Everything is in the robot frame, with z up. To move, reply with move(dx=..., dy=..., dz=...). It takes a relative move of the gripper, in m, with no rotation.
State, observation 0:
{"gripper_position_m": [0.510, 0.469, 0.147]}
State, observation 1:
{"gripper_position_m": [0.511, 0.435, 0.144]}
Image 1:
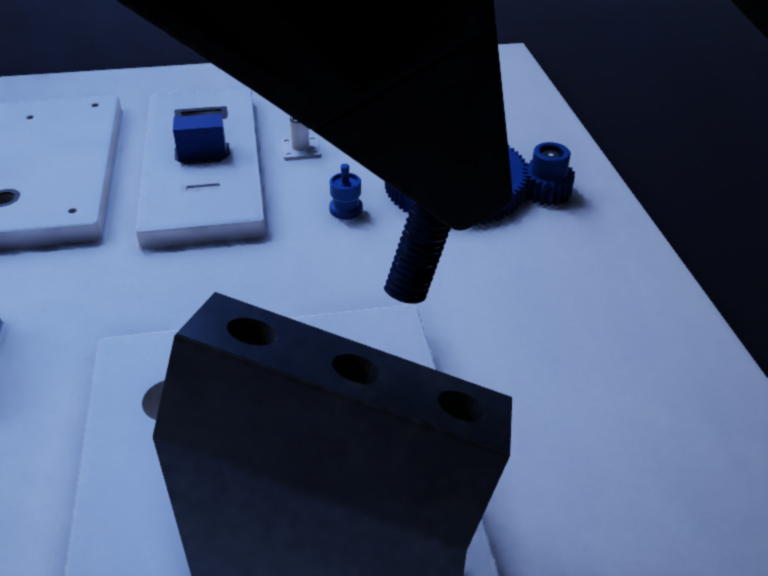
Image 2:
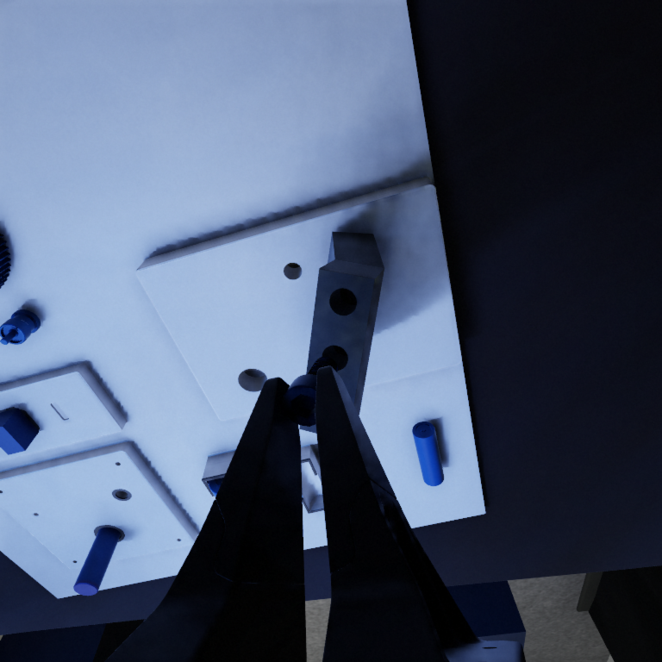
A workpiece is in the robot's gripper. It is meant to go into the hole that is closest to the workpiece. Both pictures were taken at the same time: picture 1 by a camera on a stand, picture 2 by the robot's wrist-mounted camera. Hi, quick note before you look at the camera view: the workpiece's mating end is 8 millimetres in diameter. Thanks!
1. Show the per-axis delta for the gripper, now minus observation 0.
[0.001, -0.034, -0.003]
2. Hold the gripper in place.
move(dx=0.000, dy=0.000, dz=0.000)
